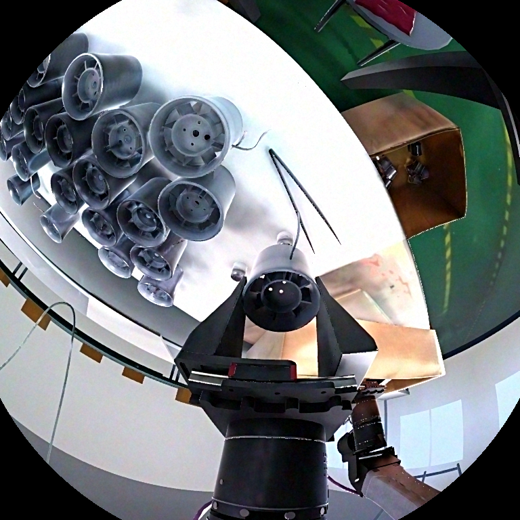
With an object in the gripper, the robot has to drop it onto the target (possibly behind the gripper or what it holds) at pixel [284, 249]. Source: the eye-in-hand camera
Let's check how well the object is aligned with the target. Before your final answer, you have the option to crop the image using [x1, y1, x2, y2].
[230, 220, 360, 350]
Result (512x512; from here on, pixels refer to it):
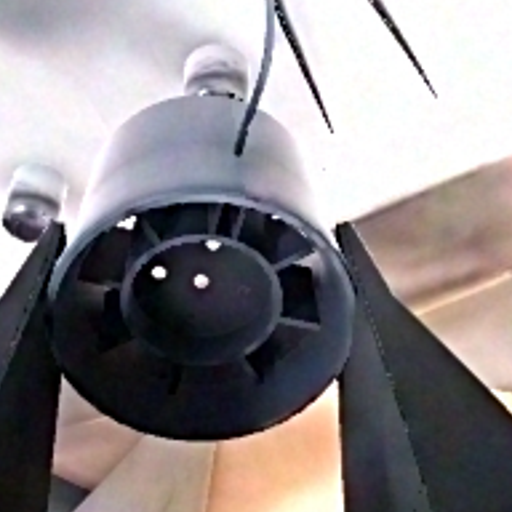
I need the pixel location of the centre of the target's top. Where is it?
(214, 116)
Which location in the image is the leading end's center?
(201, 199)
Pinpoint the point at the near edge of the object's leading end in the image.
(206, 93)
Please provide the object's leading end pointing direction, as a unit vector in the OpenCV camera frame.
[0.09, -0.43, 0.90]
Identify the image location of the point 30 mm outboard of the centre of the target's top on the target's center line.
(208, 206)
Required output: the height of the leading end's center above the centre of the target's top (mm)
27.7 mm
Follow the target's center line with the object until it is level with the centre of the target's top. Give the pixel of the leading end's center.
(207, 117)
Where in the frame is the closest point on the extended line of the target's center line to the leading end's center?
(209, 198)
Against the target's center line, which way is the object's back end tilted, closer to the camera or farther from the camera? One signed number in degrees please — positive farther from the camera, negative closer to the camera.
-20.9
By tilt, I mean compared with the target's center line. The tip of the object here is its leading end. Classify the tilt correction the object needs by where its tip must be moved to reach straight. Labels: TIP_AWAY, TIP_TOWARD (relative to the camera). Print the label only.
TIP_TOWARD
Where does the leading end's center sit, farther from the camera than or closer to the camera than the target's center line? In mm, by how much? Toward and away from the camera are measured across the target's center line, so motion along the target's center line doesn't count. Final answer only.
farther, 0.6 mm
